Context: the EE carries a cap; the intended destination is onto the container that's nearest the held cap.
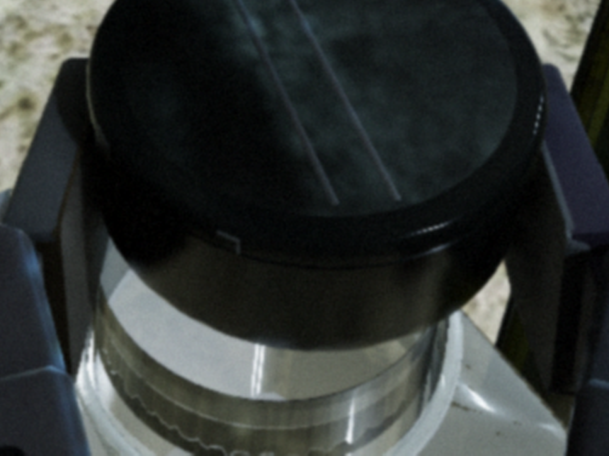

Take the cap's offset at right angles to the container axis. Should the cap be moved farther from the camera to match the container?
No
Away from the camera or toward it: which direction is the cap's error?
Away from the camera.
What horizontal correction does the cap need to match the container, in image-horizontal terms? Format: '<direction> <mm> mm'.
left 3.7 mm
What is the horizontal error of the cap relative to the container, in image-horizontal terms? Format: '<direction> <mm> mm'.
right 3.7 mm
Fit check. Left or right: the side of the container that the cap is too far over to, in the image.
Right
